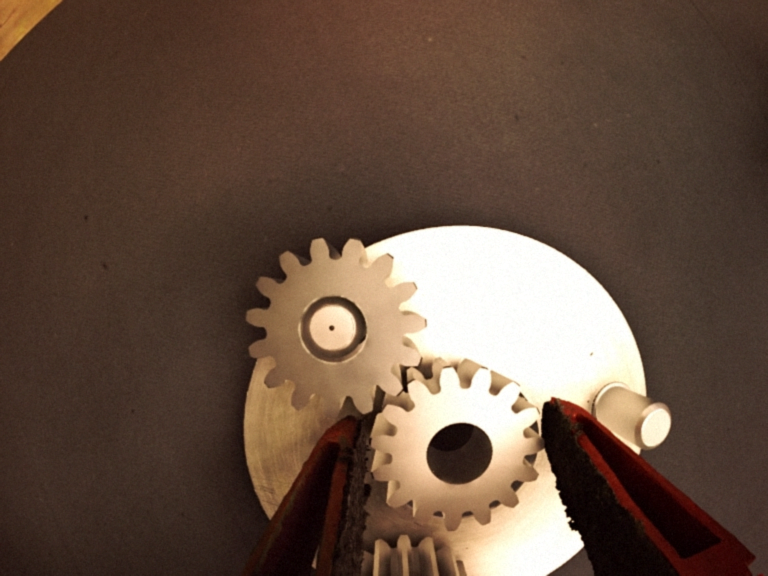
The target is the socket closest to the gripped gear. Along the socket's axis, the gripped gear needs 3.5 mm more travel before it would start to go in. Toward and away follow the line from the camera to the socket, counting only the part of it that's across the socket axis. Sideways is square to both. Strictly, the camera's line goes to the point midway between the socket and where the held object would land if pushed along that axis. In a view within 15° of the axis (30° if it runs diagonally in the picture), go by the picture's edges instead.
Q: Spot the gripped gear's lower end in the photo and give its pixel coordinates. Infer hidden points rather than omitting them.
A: [448, 427]
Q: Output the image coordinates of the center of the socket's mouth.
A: [461, 450]
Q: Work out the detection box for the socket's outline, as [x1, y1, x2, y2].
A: [380, 372, 538, 518]
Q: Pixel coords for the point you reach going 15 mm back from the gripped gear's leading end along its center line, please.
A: [454, 441]
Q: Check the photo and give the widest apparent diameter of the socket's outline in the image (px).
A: 162
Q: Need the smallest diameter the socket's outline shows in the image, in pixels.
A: 142
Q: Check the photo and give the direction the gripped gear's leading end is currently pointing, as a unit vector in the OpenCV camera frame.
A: [0.05, 0.09, 0.99]
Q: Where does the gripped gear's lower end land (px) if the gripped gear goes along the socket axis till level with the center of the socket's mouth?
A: [446, 423]
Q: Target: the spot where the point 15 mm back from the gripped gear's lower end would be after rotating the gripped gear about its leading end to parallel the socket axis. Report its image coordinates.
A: [456, 445]
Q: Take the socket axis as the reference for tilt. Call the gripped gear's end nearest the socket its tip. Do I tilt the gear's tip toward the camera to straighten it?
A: Yes.
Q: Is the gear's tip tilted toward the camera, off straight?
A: No.
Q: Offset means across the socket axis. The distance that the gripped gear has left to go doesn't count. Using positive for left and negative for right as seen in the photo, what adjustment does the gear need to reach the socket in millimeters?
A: -1 mm
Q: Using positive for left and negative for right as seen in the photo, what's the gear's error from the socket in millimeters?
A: +1 mm
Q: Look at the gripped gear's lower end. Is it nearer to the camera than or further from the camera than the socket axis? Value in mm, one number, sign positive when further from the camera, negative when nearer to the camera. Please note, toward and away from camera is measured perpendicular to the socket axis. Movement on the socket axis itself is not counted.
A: -11
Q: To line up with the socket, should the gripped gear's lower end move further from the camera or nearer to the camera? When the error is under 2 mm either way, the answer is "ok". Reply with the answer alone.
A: Further
